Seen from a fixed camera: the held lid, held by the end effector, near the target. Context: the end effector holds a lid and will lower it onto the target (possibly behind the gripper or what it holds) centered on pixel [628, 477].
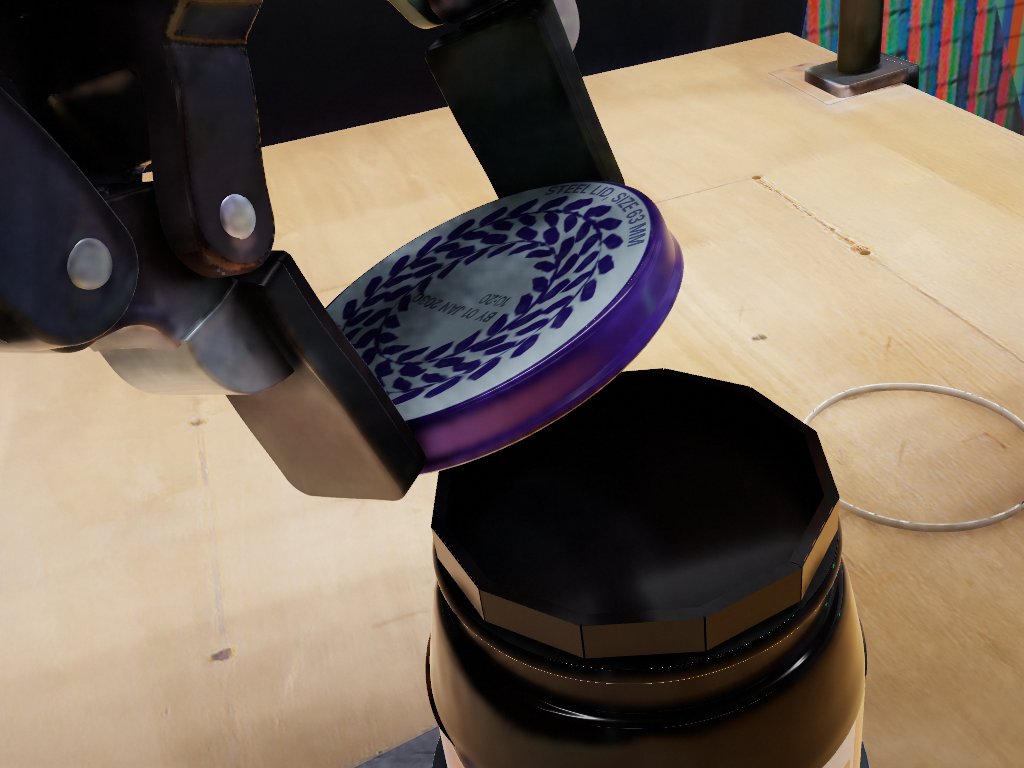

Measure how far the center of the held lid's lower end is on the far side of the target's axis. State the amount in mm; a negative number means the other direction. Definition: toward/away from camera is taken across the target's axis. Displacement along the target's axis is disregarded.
+23.1

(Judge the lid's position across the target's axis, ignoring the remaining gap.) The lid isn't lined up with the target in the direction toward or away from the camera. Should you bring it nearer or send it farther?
Nearer

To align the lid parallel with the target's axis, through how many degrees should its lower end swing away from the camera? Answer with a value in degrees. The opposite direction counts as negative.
+1.5

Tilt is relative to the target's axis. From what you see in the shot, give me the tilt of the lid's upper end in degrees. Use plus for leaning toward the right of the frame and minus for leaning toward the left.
-17.9°

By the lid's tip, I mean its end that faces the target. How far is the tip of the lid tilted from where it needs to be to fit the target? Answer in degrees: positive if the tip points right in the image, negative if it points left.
+17.9°
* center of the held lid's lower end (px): (484, 334)
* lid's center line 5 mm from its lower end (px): (471, 309)
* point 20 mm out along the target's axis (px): (619, 363)
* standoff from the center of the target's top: 13.7 mm
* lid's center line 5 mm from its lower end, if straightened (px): (480, 307)
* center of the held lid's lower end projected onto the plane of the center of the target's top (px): (495, 405)
